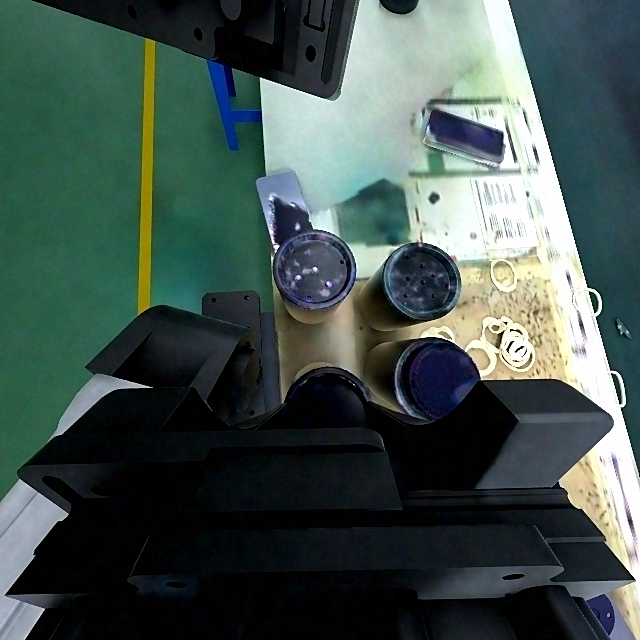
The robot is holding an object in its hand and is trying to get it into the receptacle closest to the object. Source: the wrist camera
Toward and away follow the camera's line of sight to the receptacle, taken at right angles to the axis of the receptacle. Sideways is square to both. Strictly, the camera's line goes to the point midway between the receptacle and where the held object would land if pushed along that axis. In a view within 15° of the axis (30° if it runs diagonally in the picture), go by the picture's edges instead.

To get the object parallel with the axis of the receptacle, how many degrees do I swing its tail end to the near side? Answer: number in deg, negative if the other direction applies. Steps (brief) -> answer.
If it were straight, the object would be seen about 16° from end-on
It's seen about 17° from end-on
Its tail end leans 17 - 16 = 1° to the far side, so its leading end points to the near side
=> 1

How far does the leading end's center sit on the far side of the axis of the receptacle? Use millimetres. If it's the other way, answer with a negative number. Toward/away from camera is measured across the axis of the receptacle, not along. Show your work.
Leading end at (327, 412), receptacle at (328, 414)
Gap along the axis ≈ 4.7 mm
Pushed straight in, it lands at (326, 411)
Its miss has a component of 3.8 px to the near side
Scale that way ≈ 1.34 px/mm
Offset = 3.8 / 1.34 = 2.8 mm
=> -2.8

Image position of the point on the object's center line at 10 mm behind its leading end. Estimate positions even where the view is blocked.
(327, 417)

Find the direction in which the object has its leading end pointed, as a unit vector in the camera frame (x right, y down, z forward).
[0.00, 0.12, 0.99]

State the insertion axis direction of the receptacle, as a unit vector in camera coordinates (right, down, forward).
[-0.07, 0.15, 0.99]

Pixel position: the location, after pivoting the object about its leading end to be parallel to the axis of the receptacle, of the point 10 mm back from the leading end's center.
(328, 416)

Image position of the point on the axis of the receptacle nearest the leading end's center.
(329, 416)
